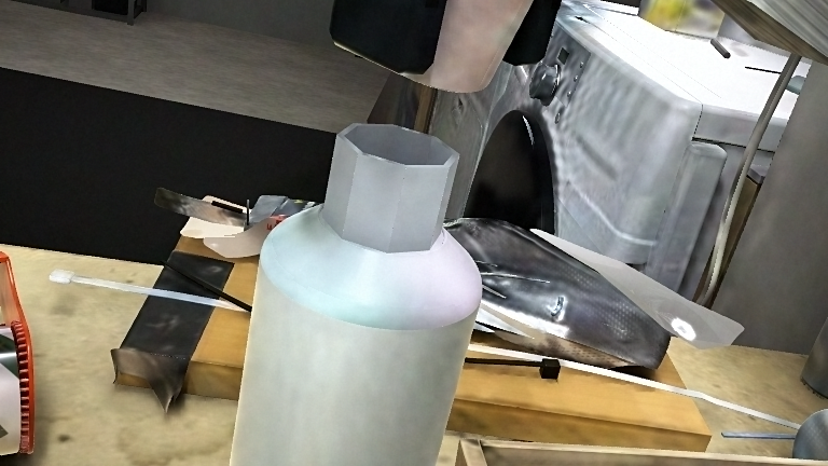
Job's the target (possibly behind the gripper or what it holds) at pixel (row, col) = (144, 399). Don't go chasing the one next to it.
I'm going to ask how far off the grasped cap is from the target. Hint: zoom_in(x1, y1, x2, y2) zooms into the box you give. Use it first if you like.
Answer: zoom_in(260, 0, 540, 280)
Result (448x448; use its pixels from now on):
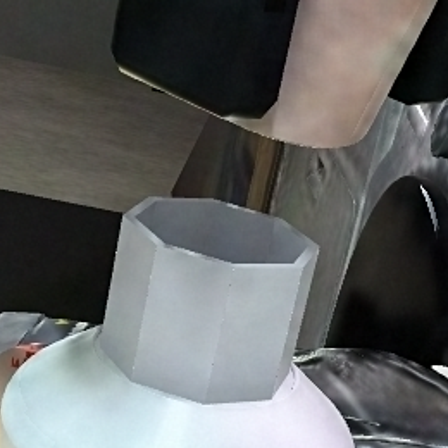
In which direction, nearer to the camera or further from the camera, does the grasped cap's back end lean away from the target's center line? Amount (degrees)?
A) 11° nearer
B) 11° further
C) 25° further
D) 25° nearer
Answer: A
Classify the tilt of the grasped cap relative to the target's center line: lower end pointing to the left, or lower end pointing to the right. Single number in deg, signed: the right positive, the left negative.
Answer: -12
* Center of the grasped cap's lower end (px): (254, 74)
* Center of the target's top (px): (222, 230)
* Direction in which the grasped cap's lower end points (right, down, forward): [-0.39, 0.73, 0.56]
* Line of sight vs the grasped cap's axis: 67°
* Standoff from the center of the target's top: 21.4 mm
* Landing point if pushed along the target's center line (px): (221, 231)
